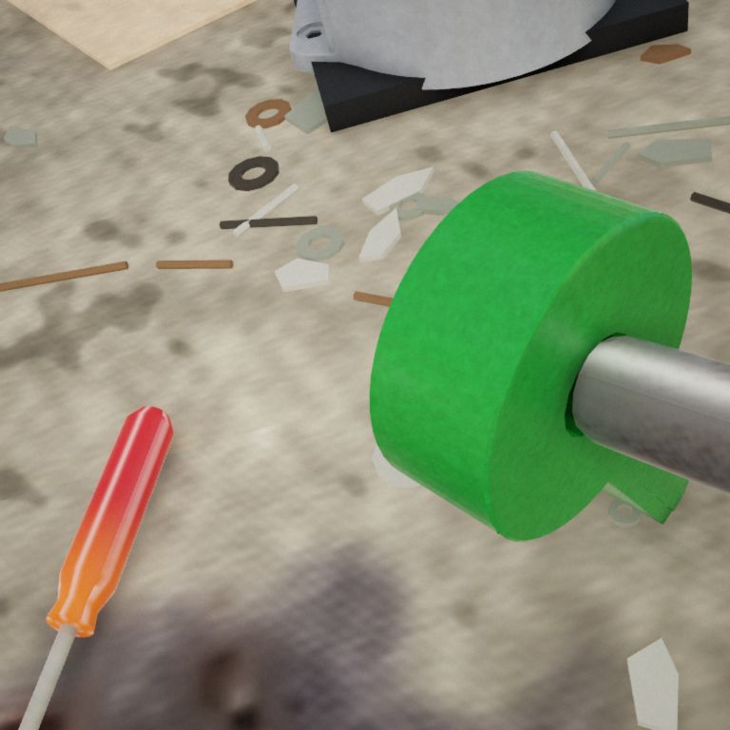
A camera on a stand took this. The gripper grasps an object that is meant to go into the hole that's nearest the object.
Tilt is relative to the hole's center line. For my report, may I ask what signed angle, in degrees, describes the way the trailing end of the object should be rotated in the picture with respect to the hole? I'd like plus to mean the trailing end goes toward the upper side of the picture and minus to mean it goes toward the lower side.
-6°
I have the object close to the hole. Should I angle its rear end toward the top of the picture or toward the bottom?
Bottom
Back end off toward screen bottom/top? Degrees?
Toward screen top, 6°
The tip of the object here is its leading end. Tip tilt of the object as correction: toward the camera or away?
As correction, the tip should be tilted 7° toward the camera.
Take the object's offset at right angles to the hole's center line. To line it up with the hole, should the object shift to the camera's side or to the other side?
the other side
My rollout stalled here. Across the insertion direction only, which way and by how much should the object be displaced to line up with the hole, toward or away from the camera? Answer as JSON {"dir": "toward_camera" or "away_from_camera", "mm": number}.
{"dir": "away_from_camera", "mm": 4.4}
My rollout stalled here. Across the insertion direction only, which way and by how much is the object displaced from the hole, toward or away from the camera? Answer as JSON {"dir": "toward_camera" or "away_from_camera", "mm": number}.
{"dir": "toward_camera", "mm": 4.4}
